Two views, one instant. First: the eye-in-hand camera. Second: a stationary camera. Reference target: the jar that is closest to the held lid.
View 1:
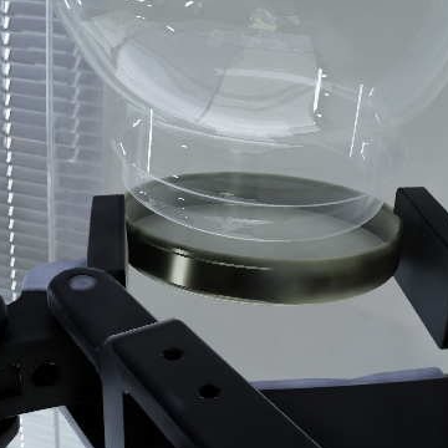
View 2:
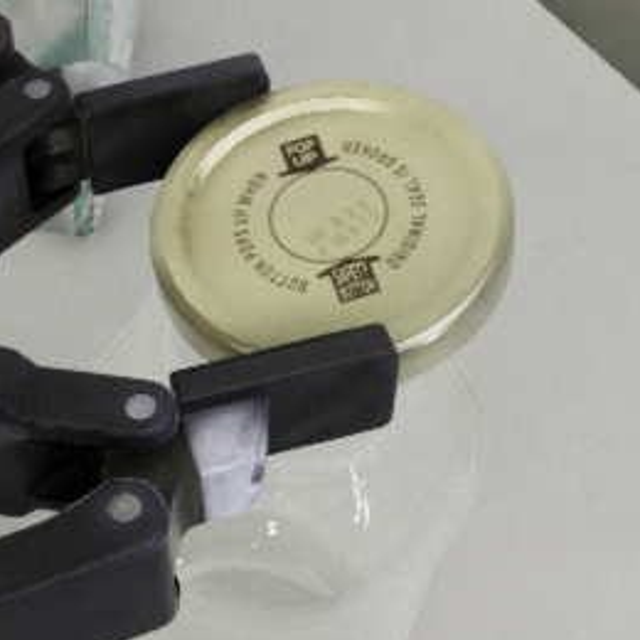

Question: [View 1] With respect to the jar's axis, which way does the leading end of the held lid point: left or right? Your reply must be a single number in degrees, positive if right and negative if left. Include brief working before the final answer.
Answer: Leading end at (261, 207)
10 mm back along its center line: (258, 248)
If it were straight, that would be at (256, 244)
The difference has a component of 1.9 px right
At about 4.23 px/mm, that's 1.9 / 4.23 = 0.4 mm
Its back end leans asin(0.4 / 10) = 2° that way, so its leading end points left
Final answer: -2

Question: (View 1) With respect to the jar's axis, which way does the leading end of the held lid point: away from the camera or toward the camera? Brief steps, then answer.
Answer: Leading end at (261, 207)
10 mm back along its center line: (258, 248)
If it were straight, that would be at (256, 244)
The difference has a component of 3.9 px toward the camera
At about 2.16 px/mm, that's 3.9 / 2.16 = 1.8 mm
Its back end leans asin(1.8 / 10) = 10° that way, so its leading end points away from the camera
Final answer: Away

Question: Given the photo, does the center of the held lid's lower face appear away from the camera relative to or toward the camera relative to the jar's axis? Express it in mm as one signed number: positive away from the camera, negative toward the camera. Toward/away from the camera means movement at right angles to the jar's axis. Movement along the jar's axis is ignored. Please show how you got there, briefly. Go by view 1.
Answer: View 1: leading end at (261, 207), jar at (252, 175)
View 2: leading end at (331, 246), jar at (300, 308)
Let g be the gap along the axis, d the offset away from view 1's camera, and s the offset to the right in view 1
s ≈ 2.9 mm
In view 1 it looks 7.1 mm out along the axis: 0.91 g - 0.42 d = 7.1
In view 2 it looks 3.9 mm across the axis (right is positive): 0.79 d - 0.61 s = 3.9
Solving: g = 11.1 mm, d = 7.2 mm
Final answer: 7.2
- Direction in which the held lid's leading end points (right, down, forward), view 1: [0.03, -0.98, -0.21]
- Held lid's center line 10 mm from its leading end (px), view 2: (327, 213)
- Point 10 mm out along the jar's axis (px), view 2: (305, 275)
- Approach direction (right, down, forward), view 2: [-0.02, 0.51, 0.86]
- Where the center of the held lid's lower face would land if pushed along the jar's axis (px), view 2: (324, 284)
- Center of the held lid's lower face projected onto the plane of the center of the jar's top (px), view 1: (267, 163)

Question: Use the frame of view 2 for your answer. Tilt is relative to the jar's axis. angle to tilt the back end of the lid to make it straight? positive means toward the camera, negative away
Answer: -5°

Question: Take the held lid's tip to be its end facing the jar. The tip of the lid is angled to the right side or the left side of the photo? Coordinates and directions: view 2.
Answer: It is angled to the right side.
